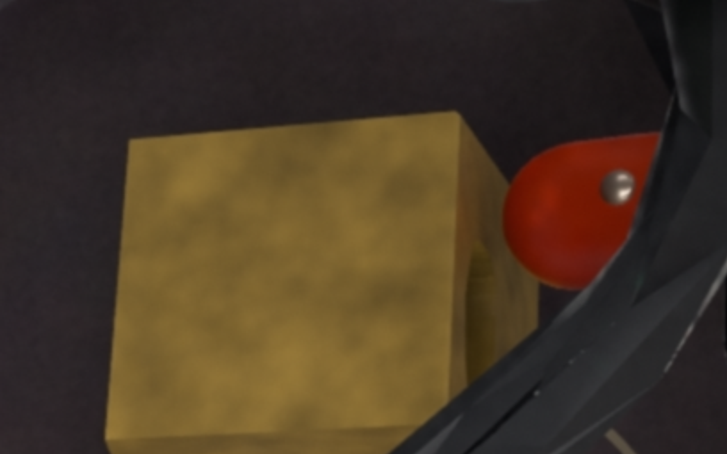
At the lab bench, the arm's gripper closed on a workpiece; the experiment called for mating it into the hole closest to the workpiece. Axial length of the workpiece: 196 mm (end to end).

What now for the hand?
Swing the workpiece's rear end 3 degrees toward the bottom of the picture and 4 degrees further from the camera, pivoting on its leading end. Move the workpiece 13.2 mm toward the bottom of the picture and 5.7 mm nearer to the camera. Then guide it straight in.

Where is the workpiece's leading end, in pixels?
(505, 224)

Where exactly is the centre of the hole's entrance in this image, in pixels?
(480, 327)

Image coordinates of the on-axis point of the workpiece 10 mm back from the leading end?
(578, 215)

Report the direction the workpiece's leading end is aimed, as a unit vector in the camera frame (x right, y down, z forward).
[-0.89, 0.10, 0.44]

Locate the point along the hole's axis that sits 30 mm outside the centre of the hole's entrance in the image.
(711, 313)

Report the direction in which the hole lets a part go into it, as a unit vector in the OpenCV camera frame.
[-0.93, 0.06, 0.37]

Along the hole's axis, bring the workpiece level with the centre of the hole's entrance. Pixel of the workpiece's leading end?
(485, 225)

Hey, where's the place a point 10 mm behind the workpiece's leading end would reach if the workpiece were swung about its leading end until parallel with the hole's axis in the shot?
(580, 218)

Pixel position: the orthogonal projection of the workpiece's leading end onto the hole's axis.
(500, 326)

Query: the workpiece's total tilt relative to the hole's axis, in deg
5
